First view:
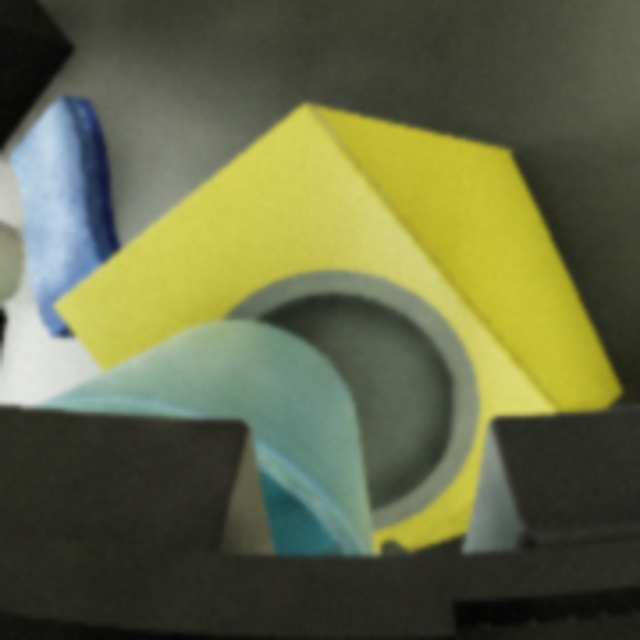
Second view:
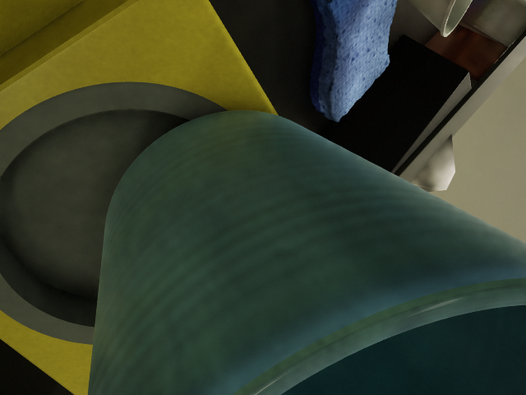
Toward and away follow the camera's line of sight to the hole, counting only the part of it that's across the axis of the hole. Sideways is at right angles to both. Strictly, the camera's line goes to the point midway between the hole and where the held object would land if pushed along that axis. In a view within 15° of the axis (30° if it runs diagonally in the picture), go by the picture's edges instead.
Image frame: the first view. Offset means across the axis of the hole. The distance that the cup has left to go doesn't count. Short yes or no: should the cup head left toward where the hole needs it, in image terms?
No
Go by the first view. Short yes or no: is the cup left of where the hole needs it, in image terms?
Yes
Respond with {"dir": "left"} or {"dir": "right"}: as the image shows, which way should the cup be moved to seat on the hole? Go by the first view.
{"dir": "right"}
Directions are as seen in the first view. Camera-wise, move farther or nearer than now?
Nearer
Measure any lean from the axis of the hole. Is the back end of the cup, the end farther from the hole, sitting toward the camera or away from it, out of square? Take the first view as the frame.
Away from it
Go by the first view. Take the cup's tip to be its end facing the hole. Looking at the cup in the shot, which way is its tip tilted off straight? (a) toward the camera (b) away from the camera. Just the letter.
a
